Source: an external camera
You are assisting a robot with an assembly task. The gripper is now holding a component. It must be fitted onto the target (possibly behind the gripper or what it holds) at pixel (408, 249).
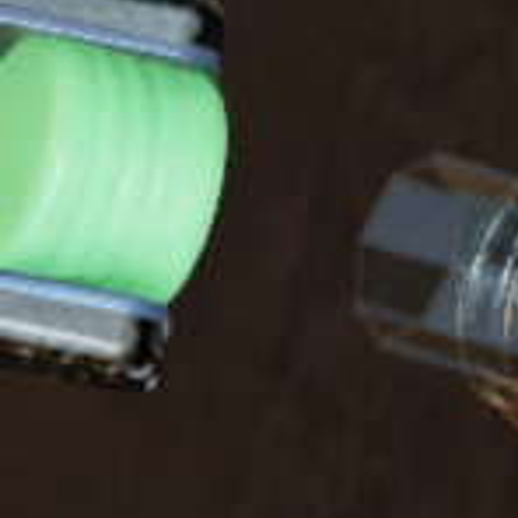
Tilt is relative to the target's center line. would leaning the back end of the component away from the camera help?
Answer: no

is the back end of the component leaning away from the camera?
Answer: yes

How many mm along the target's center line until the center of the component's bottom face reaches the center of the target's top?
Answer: 26 mm

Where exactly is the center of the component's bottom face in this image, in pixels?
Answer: (168, 195)

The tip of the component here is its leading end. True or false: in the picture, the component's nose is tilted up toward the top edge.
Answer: True

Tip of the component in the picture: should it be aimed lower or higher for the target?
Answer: lower

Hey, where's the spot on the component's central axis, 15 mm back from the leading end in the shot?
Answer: (29, 158)

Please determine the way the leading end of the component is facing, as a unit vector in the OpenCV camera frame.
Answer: [0.83, 0.27, 0.48]

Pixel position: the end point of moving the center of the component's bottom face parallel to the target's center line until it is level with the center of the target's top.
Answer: (389, 261)

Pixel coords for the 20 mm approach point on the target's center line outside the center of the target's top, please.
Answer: (239, 198)

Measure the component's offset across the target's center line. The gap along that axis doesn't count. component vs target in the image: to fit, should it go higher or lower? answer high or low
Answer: high

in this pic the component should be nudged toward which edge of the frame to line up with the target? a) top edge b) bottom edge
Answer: a

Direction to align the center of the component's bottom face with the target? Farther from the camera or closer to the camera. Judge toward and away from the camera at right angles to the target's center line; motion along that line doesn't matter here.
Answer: Closer

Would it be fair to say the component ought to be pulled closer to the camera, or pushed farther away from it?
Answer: pulled
